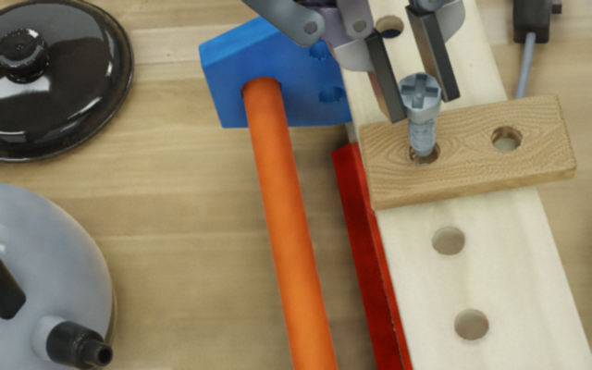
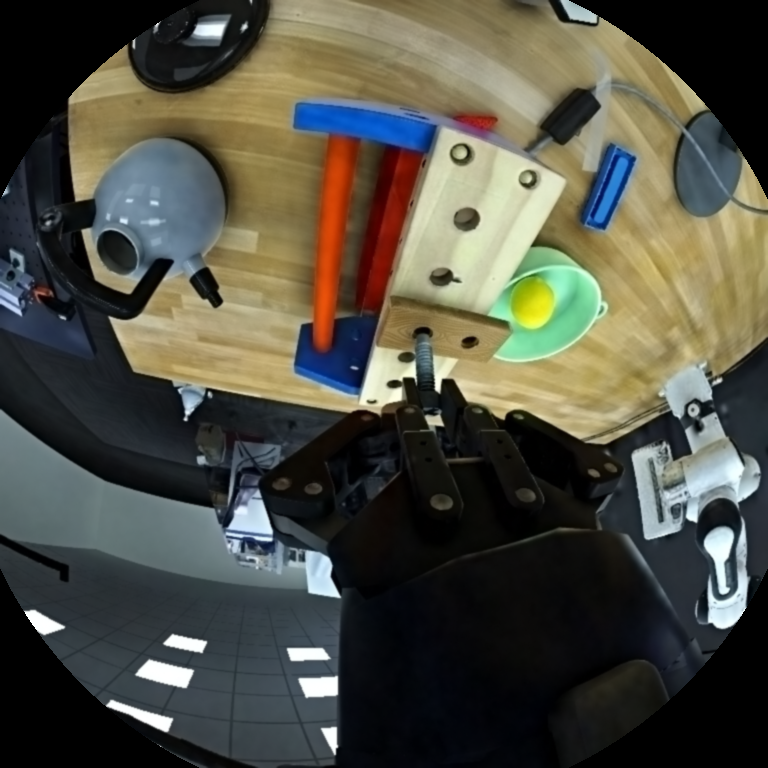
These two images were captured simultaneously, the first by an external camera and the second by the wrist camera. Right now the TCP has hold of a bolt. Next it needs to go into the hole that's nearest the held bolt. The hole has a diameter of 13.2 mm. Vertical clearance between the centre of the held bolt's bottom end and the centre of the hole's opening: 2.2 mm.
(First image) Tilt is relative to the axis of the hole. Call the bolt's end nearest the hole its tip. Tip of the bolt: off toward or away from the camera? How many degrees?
Away, 7°

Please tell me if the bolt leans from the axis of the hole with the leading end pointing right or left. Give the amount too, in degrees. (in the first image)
0 degrees

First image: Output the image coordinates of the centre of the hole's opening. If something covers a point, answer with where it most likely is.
(423, 151)

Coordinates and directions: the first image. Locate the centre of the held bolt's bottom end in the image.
(423, 148)

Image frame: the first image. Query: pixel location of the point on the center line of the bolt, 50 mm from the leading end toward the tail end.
(419, 93)

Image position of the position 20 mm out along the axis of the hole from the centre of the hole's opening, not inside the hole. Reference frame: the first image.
(421, 125)

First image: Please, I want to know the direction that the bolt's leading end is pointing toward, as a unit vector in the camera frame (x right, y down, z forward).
[0.12, 0.41, 0.90]

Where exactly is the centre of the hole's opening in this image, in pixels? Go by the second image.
(422, 334)

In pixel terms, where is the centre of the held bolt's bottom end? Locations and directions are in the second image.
(422, 336)

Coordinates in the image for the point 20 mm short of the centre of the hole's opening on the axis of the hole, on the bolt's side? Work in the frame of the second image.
(426, 358)

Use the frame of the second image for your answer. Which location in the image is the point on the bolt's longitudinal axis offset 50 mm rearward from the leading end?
(427, 409)

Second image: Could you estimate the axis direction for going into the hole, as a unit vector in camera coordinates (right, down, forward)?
[-0.04, -0.85, 0.52]

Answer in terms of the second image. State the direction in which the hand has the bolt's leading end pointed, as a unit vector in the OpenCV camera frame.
[0.01, -0.91, 0.42]

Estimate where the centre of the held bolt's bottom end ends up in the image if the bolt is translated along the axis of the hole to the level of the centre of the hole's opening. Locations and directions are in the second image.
(422, 334)

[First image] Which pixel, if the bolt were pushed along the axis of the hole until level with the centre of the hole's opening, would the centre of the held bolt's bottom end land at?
(423, 151)
